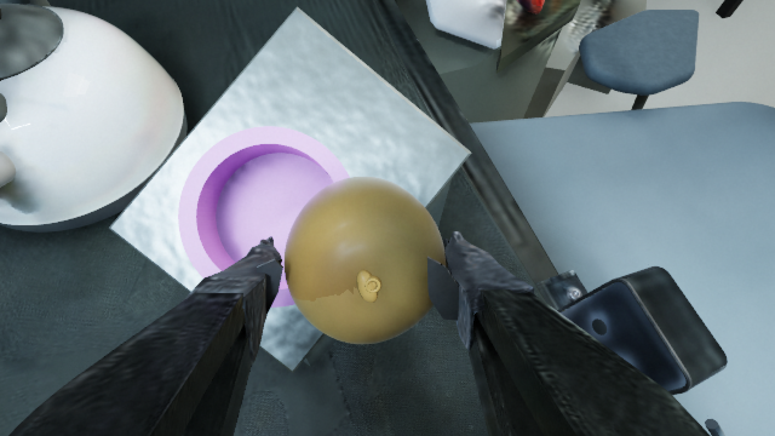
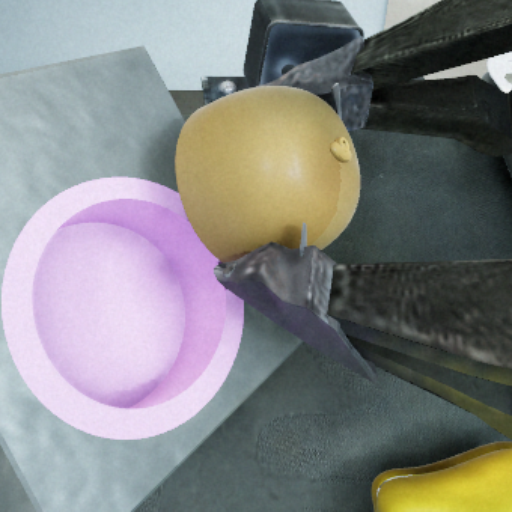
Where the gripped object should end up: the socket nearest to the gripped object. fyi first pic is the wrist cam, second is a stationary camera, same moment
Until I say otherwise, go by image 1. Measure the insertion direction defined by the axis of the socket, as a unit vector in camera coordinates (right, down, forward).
[-0.06, 0.01, 1.00]
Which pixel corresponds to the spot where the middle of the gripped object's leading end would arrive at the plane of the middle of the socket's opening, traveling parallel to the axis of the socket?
(365, 247)
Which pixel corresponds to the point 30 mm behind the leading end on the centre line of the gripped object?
(368, 283)
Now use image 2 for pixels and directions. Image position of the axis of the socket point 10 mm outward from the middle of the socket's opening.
(162, 284)
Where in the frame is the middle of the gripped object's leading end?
(238, 184)
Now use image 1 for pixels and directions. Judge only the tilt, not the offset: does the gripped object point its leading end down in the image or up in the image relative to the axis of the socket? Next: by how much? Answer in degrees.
up, 12 degrees
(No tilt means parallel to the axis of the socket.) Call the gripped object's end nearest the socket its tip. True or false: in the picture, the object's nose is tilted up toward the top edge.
True
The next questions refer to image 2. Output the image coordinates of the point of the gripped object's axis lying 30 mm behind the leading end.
(333, 153)
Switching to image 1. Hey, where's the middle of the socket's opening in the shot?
(271, 216)
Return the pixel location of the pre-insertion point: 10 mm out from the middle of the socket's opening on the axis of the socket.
(265, 216)
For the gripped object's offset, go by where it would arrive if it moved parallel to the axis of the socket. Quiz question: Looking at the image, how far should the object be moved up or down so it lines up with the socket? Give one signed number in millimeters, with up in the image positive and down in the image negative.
+10.6 mm
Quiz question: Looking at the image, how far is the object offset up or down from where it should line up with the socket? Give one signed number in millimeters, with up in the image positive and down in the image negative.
-10.6 mm
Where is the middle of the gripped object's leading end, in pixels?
(365, 250)
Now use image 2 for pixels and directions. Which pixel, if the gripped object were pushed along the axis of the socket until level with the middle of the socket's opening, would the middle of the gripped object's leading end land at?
(207, 202)
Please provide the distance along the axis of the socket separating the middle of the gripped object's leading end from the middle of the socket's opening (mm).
14.6 mm
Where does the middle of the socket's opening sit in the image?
(140, 294)
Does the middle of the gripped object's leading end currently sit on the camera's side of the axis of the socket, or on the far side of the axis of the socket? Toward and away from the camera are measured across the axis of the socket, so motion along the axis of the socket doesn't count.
far side
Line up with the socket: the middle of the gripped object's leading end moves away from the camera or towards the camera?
towards
